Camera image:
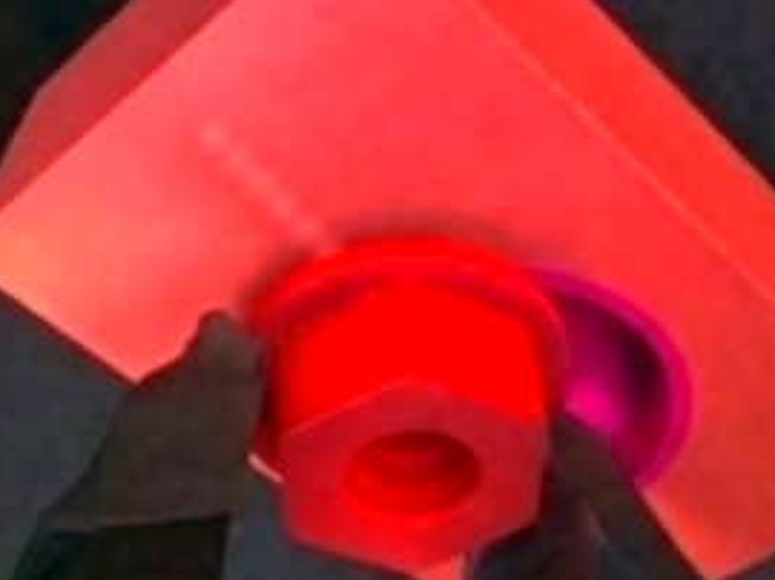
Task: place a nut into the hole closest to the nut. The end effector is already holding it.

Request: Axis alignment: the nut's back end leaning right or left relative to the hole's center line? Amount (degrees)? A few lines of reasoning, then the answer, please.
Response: Leading end at (398, 372)
10 mm back along its center line: (408, 449)
If it were straight, that would be at (398, 450)
The difference has a component of 10.8 px right
At about 10.65 px/mm, that's 10.8 / 10.65 = 1.0 mm
Its back end leans asin(1.0 / 10) = 6° that way, so its leading end points left
Answer: Right, 6 deg

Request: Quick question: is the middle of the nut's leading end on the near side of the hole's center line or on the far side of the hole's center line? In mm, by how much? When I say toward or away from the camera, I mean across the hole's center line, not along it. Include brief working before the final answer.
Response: Leading end at (398, 372), hole at (496, 414)
Gap along the axis ≈ 6.1 mm
Pushed straight in, it lands at (399, 329)
Its miss has a component of 86.9 px to the near side
Scale that way ≈ 6.66 px/mm
Offset = 86.9 / 6.66 = 13.0 mm
Answer: Near side, 13.0 mm
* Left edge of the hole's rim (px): (325, 417)
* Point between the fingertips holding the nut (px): (369, 398)
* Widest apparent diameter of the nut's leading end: 339 px
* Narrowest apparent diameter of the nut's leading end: 244 px
